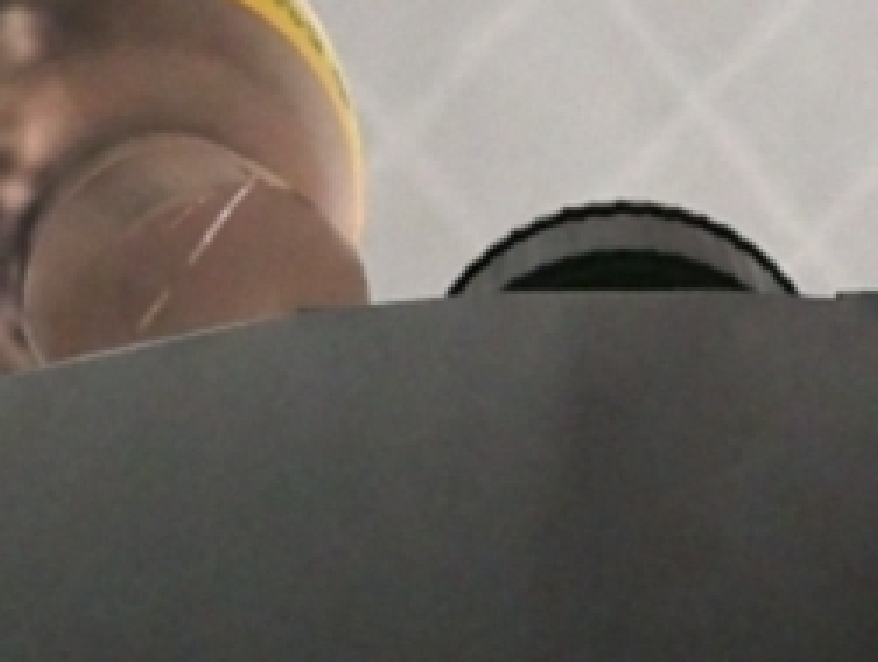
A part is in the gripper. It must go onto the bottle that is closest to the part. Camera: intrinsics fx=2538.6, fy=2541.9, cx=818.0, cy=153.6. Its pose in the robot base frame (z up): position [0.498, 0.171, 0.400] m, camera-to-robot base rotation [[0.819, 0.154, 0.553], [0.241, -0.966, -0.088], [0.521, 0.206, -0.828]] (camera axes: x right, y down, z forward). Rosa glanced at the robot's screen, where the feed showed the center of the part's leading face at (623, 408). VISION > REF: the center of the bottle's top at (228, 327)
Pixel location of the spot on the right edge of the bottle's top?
(371, 304)
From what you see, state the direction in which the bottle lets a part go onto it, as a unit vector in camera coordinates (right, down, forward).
[-0.52, -0.21, 0.83]
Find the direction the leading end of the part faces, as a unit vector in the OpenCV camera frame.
[-0.08, -0.14, 0.99]
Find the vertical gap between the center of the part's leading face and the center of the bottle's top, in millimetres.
41.4 mm
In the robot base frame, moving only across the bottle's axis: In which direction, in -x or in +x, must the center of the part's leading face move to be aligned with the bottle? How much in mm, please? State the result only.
-x, 14.0 mm
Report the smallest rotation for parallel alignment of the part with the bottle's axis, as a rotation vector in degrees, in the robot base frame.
[-2, 27, 0]
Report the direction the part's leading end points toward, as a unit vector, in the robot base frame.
[0.46, 0.03, -0.89]
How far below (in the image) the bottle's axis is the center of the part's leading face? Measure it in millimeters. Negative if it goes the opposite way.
-2.8
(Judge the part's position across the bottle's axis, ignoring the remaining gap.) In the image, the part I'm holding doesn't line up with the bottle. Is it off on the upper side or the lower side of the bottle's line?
upper
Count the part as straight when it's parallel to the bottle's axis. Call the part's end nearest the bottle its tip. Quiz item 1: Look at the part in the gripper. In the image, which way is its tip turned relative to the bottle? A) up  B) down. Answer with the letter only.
B
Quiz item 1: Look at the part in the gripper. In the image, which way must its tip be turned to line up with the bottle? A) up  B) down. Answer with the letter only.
A
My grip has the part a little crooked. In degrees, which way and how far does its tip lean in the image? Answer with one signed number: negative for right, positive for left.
-27°
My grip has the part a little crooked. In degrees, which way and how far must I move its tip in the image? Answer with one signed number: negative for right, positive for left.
27°
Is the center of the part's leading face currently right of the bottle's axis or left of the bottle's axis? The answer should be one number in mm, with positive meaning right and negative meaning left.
15.4
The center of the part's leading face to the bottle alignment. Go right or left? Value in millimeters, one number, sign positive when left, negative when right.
15.4
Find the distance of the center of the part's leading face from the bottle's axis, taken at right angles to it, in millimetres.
15.7 mm
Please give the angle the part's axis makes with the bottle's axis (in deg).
27°
